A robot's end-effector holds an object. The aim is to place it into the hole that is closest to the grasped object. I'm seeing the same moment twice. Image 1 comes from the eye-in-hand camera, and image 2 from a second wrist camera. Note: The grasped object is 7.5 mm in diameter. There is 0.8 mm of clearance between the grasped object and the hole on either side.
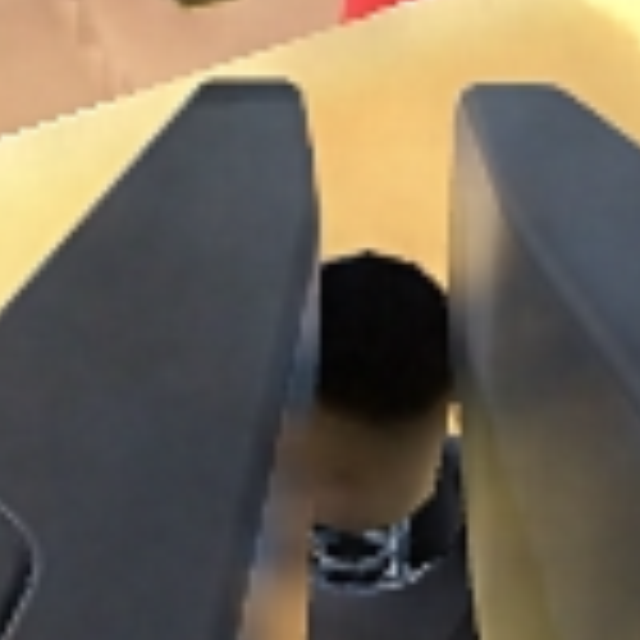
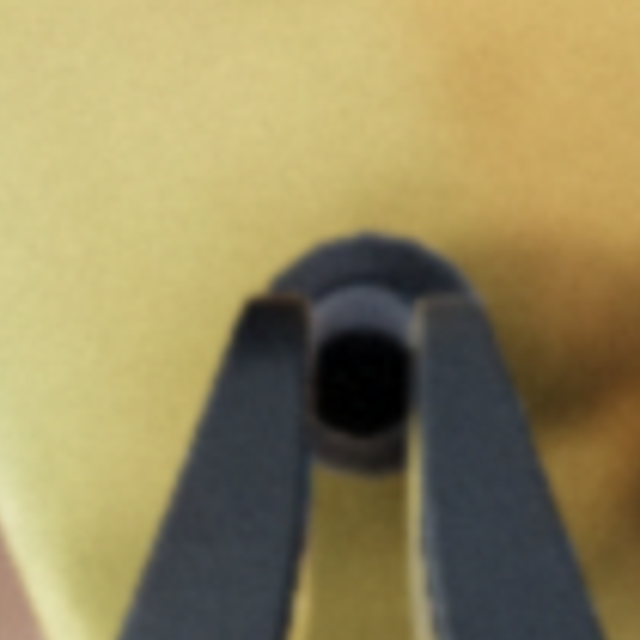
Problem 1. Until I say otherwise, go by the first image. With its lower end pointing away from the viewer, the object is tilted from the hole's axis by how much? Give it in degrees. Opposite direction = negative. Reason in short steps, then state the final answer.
If it were straight, the object would be seen about 40° from end-on
It's seen about 22° from end-on
Its rear end leans 40 - 22 = 18° toward the viewer, so its lower end points away from the viewer
Final answer: 18
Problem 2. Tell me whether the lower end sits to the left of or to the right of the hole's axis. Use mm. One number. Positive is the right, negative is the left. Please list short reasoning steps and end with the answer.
Lower end at (352, 451), hole at (355, 500)
Gap along the axis ≈ 3.0 mm
Pushed straight in, it lands at (354, 496)
Its miss has a component of 0.3 px to the left
Scale that way ≈ 22.32 px/mm
Offset = 0.3 / 22.32 = 0.0 mm
Final answer: 0.0
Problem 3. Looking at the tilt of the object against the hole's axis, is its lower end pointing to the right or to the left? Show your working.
Lower end at (352, 451)
10 mm back along its center line: (368, 359)
If it were straight, that would be at (346, 291)
The difference has a component of 19.1 px to the right
At about 23.95 px/mm, that's 19.1 / 23.95 = 0.8 mm
Its rear end leans asin(0.8 / 10) = 5° that way, so its lower end points to the left
Final answer: Left
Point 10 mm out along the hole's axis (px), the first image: (348, 344)
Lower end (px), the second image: (361, 338)
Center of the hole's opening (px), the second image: (364, 345)
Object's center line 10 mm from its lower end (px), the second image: (361, 374)
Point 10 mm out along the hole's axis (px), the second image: (353, 331)
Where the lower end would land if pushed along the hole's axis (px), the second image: (364, 342)
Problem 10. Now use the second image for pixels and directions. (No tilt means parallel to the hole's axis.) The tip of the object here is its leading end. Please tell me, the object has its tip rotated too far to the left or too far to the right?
Too far to the left.
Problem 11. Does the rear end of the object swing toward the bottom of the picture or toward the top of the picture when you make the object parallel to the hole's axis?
Up
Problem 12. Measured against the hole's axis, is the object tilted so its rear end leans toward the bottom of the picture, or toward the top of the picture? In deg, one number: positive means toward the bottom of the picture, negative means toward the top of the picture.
19
